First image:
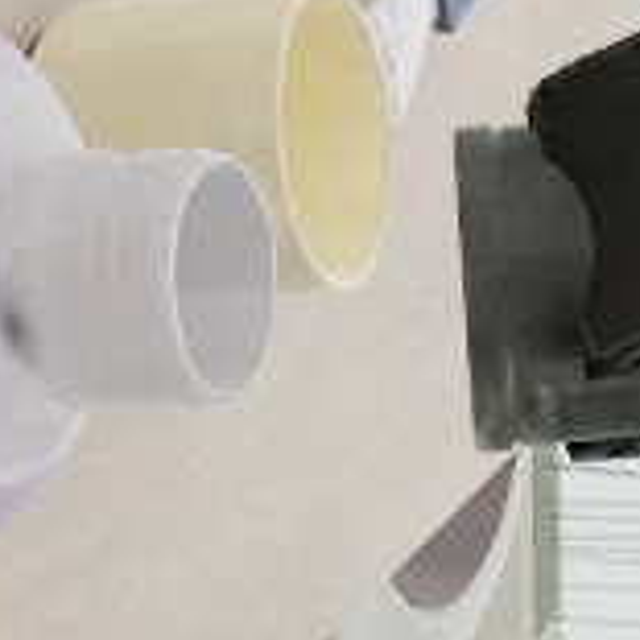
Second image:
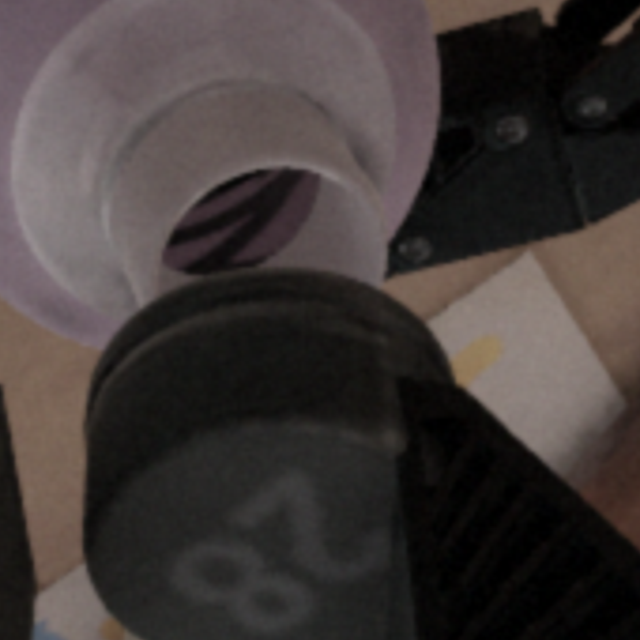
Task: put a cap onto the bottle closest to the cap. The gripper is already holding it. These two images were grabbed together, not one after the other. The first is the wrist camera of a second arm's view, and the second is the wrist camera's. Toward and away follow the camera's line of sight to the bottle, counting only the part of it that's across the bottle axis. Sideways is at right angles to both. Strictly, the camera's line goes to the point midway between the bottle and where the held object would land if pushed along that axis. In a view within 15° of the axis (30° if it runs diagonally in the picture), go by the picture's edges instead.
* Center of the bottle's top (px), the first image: [227, 278]
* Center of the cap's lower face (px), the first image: [464, 290]
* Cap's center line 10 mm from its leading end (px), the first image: [570, 282]
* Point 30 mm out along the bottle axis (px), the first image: [533, 273]
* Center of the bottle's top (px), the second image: [268, 270]
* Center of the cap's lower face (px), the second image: [270, 409]
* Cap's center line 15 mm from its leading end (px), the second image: [276, 542]
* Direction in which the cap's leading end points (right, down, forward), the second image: [0.02, -0.65, 0.76]
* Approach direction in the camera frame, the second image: [-0.20, -0.52, 0.83]
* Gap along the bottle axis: 0.0221 m
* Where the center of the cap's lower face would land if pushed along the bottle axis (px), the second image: [210, 284]
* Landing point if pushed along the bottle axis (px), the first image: [251, 292]
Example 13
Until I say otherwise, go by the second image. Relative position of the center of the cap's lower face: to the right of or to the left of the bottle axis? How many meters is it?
Left, 0.0055 m
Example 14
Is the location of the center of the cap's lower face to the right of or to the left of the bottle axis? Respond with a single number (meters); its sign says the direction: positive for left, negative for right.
0.0055
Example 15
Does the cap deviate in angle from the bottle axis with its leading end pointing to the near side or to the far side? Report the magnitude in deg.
Near side, 2.8 deg
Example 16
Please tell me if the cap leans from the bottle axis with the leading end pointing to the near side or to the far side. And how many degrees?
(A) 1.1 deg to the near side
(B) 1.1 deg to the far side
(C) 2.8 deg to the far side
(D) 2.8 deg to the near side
D
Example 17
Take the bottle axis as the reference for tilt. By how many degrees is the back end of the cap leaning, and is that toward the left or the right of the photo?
15.4°, toward the left.
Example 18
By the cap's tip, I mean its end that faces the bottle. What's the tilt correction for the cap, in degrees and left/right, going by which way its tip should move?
15.4° left
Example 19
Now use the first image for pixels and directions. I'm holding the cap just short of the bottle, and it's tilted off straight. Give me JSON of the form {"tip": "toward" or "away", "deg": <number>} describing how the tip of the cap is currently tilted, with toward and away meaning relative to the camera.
{"tip": "toward", "deg": 15.3}
